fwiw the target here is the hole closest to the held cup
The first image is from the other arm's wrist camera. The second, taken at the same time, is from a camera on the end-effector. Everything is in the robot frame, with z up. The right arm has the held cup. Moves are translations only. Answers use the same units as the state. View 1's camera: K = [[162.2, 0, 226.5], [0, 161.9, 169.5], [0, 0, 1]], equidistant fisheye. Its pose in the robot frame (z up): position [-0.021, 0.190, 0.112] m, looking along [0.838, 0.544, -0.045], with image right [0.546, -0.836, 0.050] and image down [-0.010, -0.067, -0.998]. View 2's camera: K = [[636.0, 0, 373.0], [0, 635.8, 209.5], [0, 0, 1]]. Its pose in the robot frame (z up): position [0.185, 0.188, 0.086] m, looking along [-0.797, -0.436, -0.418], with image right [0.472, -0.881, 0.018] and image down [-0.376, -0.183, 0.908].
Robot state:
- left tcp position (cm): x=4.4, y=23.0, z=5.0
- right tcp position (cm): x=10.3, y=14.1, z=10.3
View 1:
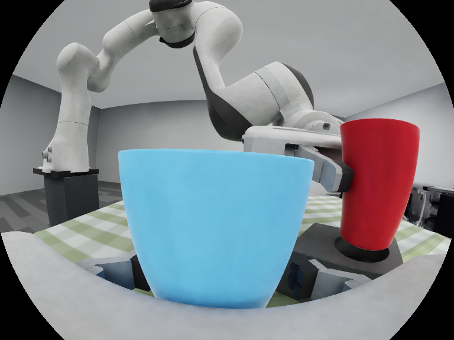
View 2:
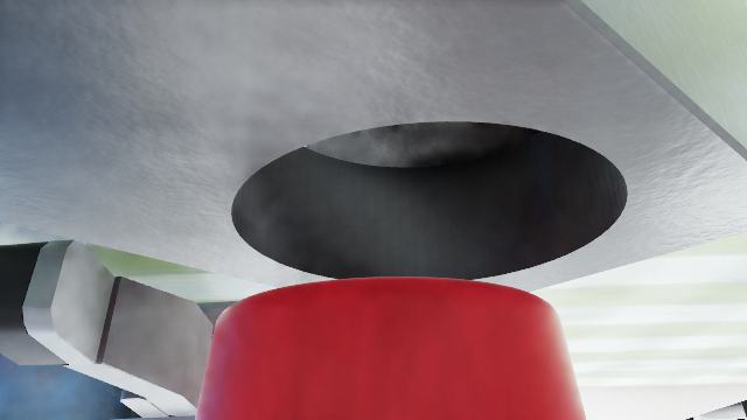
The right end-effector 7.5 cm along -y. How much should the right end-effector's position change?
x=0.0, y=-7.5, z=0.0
